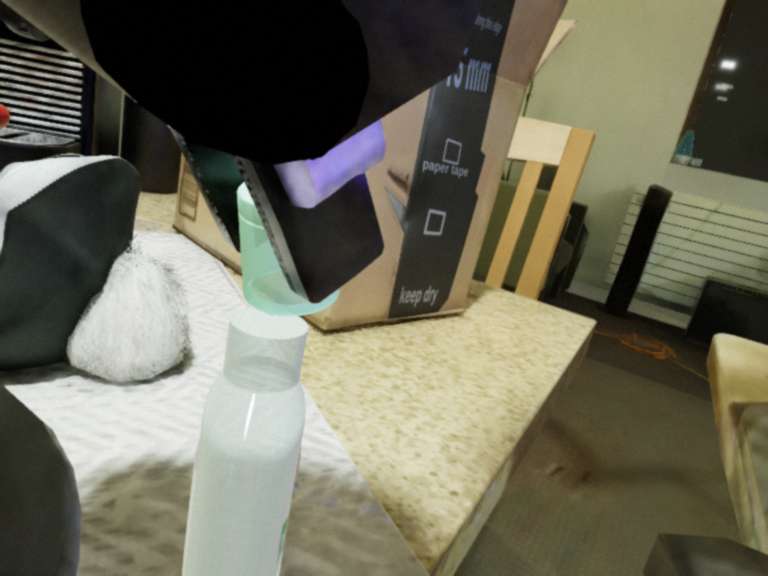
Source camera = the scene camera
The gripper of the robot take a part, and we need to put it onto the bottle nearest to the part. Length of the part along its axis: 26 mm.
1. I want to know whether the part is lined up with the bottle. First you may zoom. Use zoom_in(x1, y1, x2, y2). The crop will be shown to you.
zoom_in(200, 190, 410, 400)
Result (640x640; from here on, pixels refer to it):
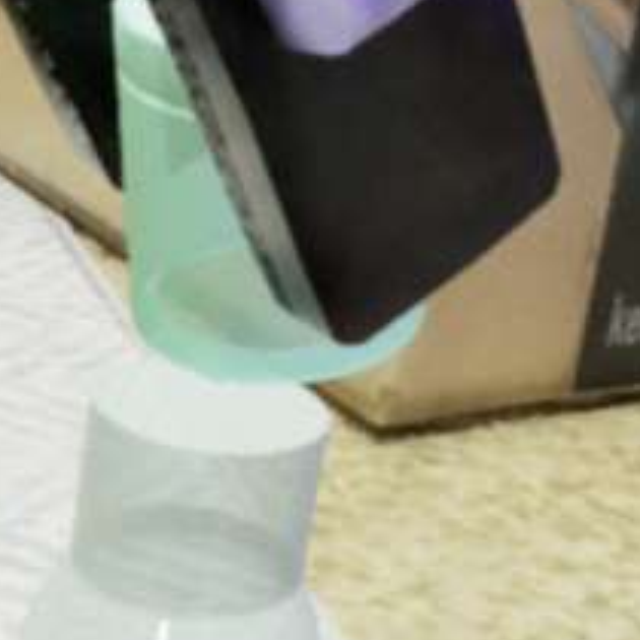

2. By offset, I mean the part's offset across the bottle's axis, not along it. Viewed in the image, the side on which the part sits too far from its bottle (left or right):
Right

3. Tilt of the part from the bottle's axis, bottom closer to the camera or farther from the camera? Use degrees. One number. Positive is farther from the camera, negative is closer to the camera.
12

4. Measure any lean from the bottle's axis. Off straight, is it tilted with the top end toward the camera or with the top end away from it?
Top toward

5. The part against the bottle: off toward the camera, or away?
away

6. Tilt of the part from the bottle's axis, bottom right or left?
Right

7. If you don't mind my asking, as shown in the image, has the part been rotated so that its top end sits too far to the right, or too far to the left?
Its top end sits 8° too far to the left.
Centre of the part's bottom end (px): (279, 308)
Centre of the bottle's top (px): (213, 403)
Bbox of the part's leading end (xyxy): [132, 239, 423, 388]
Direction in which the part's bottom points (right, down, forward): [-0.07, 0.86, 0.50]
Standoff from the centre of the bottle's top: 5.4 mm
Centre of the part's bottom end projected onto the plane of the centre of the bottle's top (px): (269, 372)
